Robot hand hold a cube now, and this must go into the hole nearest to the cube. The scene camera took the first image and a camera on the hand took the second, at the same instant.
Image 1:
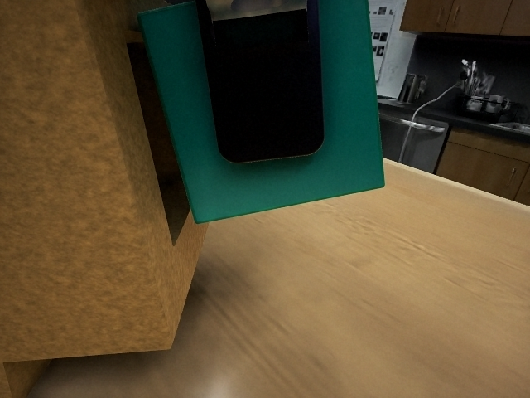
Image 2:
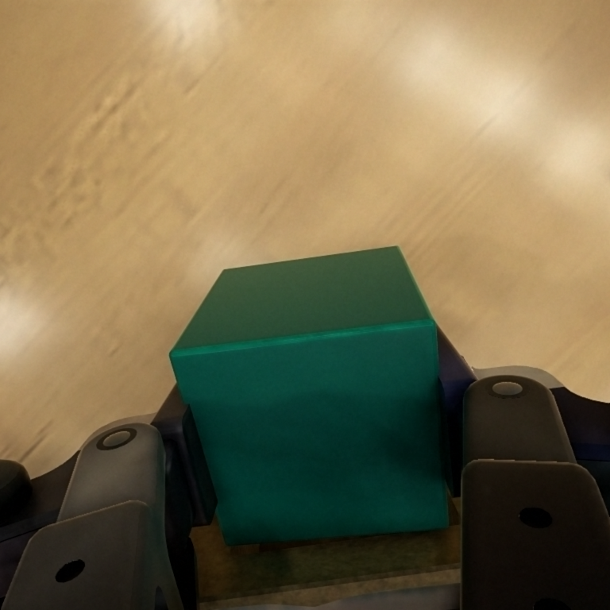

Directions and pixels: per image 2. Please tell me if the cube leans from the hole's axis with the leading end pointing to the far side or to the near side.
far side
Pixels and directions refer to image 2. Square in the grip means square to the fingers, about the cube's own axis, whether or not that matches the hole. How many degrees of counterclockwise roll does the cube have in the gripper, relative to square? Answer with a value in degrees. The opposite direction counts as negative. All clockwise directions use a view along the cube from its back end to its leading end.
-2
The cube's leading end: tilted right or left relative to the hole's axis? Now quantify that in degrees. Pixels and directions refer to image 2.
2° right
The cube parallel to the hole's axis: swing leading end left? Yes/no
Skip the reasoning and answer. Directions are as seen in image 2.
yes
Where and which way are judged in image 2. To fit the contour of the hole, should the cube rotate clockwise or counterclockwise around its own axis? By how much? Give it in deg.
6° counterclockwise
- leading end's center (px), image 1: x=187, y=120
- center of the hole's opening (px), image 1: x=176, y=129
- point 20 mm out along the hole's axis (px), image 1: x=248, y=122
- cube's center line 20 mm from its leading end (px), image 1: x=259, y=105
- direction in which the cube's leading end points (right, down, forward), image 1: [-0.98, 0.19, 0.04]
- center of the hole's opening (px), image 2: x=335, y=468
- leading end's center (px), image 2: x=334, y=461
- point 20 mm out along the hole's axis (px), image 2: x=326, y=395
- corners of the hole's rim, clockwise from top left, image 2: x=248, y=430, x=407, y=409, x=464, y=525, x=229, y=556
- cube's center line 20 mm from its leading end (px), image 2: x=322, y=390
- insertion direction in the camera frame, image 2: [0.13, 0.95, 0.28]
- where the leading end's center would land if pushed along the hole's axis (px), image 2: x=335, y=474
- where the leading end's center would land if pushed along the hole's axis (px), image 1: x=175, y=121
